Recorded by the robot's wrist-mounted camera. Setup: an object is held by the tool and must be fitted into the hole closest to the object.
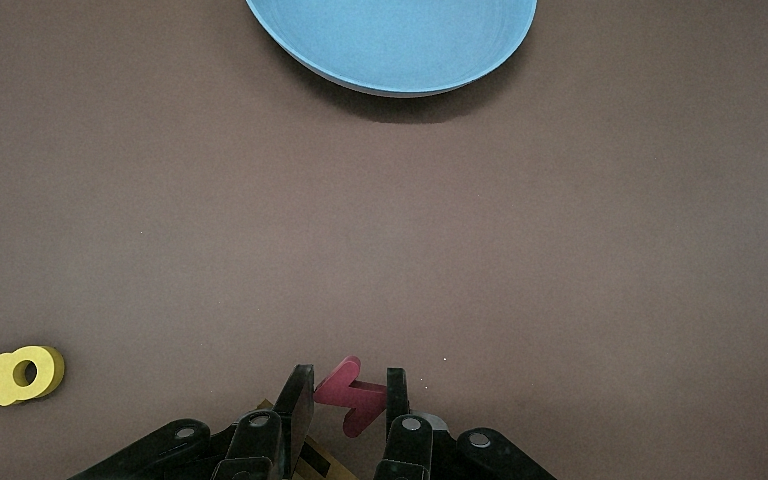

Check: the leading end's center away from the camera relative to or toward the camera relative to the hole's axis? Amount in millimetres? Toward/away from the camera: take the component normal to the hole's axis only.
Away, 7.6 mm
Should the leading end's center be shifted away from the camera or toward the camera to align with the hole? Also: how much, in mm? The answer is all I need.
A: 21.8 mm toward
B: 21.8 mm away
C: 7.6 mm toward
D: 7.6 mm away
C
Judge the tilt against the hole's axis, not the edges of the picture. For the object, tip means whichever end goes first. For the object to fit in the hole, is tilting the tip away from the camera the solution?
Yes
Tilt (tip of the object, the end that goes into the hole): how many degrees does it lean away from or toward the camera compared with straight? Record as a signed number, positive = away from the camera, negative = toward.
-5°
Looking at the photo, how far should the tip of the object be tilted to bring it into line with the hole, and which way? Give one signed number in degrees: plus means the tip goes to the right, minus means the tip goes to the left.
5°
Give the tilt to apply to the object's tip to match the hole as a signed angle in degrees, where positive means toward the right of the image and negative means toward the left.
+5°
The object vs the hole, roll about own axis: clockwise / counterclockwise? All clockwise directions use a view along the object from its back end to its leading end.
Counterclockwise
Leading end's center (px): (331, 415)
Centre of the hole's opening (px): (303, 449)
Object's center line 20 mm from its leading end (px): (367, 379)
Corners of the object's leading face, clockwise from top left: (313, 391), (353, 430), (351, 440), (309, 399)
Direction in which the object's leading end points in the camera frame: [-0.70, 0.71, 0.01]
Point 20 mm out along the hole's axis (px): (335, 410)
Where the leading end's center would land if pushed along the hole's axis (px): (310, 440)
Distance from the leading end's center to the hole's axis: 7.6 mm
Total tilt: 7°
